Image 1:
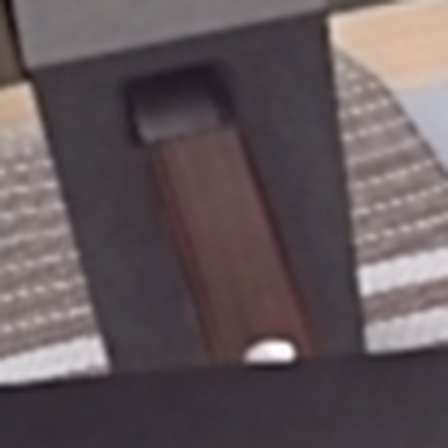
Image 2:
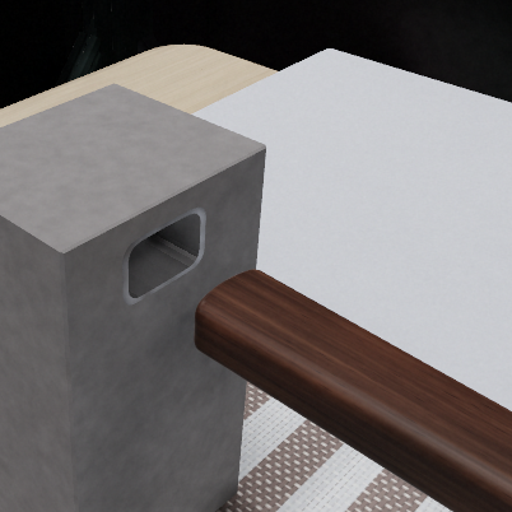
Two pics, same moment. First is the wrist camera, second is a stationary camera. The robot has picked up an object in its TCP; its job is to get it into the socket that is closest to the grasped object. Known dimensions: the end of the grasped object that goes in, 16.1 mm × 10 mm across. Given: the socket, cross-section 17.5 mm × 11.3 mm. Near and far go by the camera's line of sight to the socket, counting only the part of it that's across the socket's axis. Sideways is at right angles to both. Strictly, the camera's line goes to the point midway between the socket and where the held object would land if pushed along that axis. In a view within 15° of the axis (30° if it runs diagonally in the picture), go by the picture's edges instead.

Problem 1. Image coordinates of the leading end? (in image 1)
[198, 157]
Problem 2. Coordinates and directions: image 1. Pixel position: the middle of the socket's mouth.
[178, 103]
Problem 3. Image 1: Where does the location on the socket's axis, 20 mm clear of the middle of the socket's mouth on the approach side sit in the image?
[199, 160]
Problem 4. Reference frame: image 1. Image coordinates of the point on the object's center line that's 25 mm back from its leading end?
[225, 239]
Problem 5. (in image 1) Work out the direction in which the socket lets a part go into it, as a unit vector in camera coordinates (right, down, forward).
[-0.26, -0.61, 0.75]
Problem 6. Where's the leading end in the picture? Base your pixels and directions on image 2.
[218, 303]
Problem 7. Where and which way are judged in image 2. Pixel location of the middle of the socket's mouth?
[165, 255]
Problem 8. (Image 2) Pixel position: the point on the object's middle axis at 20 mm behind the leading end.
[319, 363]
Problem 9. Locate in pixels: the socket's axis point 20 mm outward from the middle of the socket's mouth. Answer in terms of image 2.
[258, 307]
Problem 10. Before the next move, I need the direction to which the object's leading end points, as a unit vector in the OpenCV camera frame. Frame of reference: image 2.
[-0.67, -0.38, 0.63]
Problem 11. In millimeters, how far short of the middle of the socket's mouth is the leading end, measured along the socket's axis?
12 mm
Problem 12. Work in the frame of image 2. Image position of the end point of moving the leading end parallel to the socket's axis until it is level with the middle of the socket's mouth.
[167, 273]
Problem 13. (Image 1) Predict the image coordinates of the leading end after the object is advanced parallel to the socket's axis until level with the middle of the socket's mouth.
[186, 125]
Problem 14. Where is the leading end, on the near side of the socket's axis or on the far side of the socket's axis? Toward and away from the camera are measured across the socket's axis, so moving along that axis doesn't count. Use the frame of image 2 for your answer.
far side
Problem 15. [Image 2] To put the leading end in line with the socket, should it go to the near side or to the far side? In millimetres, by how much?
3 mm to the near side
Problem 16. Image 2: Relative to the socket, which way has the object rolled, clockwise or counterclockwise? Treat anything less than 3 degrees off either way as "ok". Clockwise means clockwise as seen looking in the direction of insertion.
ok
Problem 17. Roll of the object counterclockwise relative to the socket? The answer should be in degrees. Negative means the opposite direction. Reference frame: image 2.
1
